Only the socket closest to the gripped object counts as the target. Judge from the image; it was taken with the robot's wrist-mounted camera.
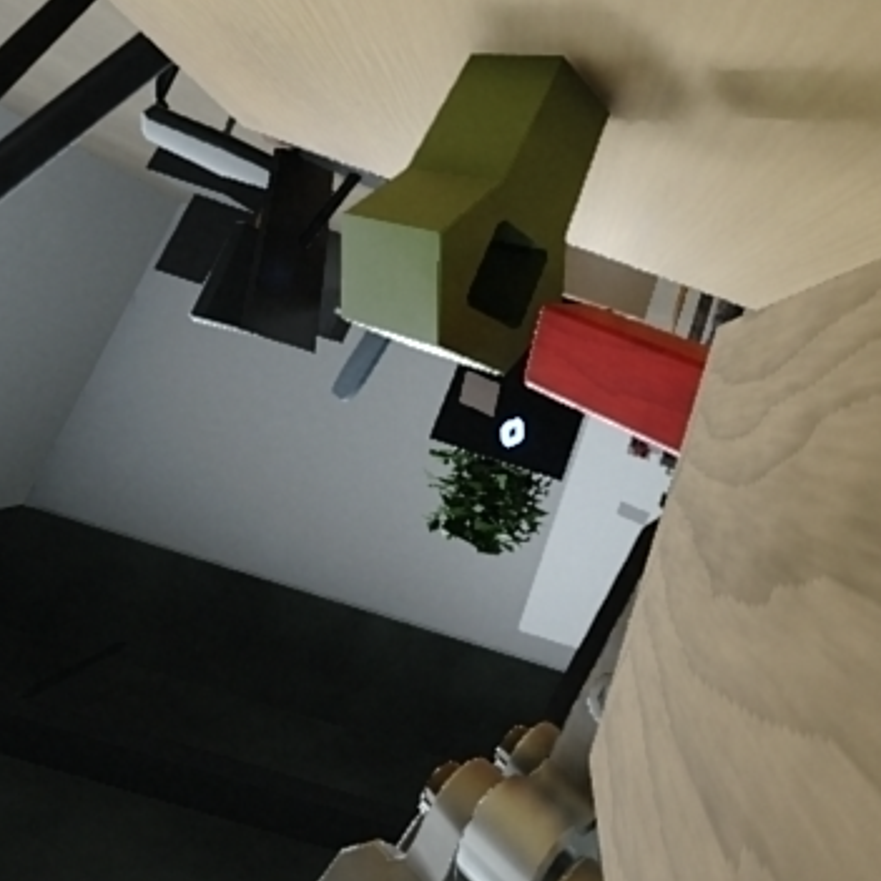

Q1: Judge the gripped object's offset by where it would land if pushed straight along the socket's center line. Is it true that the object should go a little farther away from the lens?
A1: No
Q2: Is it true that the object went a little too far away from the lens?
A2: Yes
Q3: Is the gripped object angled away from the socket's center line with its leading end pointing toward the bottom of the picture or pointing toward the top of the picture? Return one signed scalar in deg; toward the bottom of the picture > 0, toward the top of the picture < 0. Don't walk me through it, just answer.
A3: -5
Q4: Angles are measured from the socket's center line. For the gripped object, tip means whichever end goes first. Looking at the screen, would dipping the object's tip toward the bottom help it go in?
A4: Yes
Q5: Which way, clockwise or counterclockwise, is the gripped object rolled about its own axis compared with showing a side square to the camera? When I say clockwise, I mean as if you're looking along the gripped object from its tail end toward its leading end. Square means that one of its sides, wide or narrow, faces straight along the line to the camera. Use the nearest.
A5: Counterclockwise
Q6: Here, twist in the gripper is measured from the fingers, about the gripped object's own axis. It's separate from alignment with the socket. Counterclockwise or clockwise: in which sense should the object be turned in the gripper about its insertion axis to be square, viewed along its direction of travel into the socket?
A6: Clockwise
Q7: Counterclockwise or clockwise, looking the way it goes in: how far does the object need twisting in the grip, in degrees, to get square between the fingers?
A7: clockwise, 32 degrees
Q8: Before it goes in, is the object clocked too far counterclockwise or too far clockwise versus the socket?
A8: counterclockwise
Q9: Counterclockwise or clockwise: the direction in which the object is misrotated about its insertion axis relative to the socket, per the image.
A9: counterclockwise
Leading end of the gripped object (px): (556, 341)
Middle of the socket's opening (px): (510, 276)
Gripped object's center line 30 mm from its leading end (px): (667, 387)
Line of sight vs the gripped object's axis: 53 degrees
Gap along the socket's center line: 11.9 mm
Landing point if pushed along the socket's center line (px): (515, 329)
